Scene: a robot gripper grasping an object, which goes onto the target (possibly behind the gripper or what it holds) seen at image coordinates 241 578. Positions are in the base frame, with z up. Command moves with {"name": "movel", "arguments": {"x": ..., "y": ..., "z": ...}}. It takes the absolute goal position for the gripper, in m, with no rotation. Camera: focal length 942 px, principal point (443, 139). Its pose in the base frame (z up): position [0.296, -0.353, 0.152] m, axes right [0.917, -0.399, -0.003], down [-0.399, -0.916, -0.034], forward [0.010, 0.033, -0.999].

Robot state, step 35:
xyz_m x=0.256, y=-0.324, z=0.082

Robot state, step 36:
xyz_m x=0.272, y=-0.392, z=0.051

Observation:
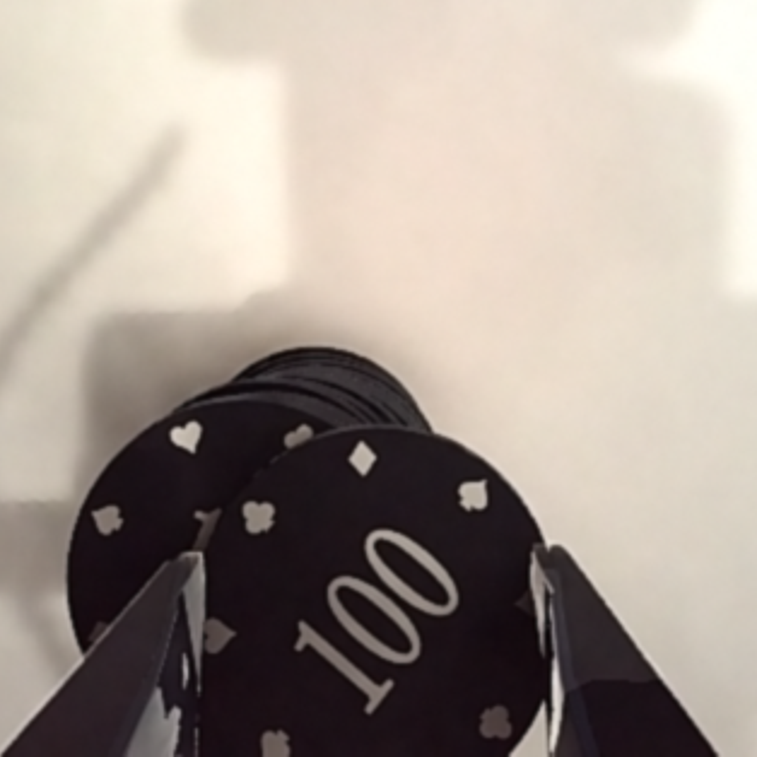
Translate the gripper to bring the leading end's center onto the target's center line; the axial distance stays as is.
{"name": "movel", "arguments": {"x": 0.259, "y": -0.384, "z": 0.051}}
